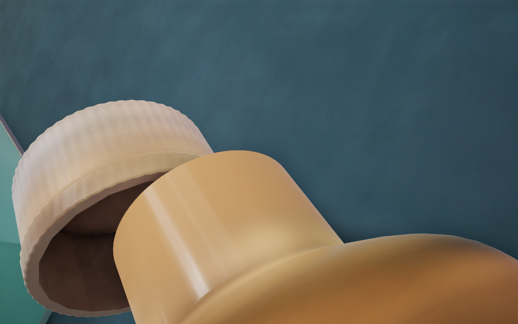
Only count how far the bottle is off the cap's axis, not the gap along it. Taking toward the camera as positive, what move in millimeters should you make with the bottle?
-4.2 mm
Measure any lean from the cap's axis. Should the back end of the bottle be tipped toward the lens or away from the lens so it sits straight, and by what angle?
Away from the lens, 6°
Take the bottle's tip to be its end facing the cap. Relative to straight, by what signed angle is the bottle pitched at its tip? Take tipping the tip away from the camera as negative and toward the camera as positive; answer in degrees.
-6°
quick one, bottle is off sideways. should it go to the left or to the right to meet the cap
to the left
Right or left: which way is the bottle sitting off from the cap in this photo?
right
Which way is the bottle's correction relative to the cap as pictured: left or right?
Left
